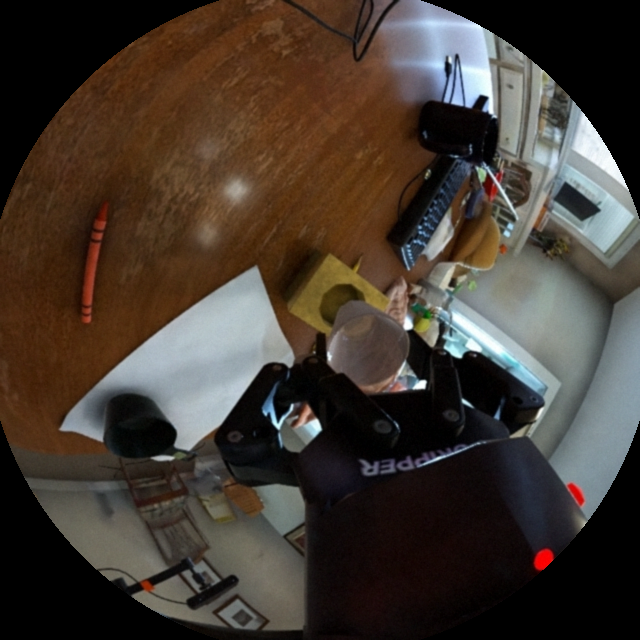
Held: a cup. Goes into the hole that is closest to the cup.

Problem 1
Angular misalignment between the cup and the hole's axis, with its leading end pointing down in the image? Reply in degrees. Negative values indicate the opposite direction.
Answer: -9

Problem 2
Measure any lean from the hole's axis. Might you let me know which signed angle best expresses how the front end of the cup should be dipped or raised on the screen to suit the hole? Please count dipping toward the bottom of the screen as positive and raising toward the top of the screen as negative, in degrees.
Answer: +9°

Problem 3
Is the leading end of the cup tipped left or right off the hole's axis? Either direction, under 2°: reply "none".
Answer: right

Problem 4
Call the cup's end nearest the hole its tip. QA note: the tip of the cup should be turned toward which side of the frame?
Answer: Left

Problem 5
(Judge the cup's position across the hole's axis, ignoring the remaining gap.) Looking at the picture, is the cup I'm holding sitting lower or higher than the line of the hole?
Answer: lower

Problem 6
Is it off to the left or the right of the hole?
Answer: right

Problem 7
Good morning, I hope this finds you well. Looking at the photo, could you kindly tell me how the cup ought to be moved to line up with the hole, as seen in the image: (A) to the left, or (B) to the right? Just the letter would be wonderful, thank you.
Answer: A
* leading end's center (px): (355, 318)
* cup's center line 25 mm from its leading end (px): (360, 331)
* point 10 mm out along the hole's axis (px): (346, 310)
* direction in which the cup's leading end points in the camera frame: [-0.03, -0.42, 0.91]

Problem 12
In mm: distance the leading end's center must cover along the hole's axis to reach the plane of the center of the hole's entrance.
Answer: Unclear from this far: roughly 18 to 41 mm. A closer look would help.
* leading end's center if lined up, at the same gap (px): (349, 312)
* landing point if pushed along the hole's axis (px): (348, 312)
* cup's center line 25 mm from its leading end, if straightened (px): (365, 326)
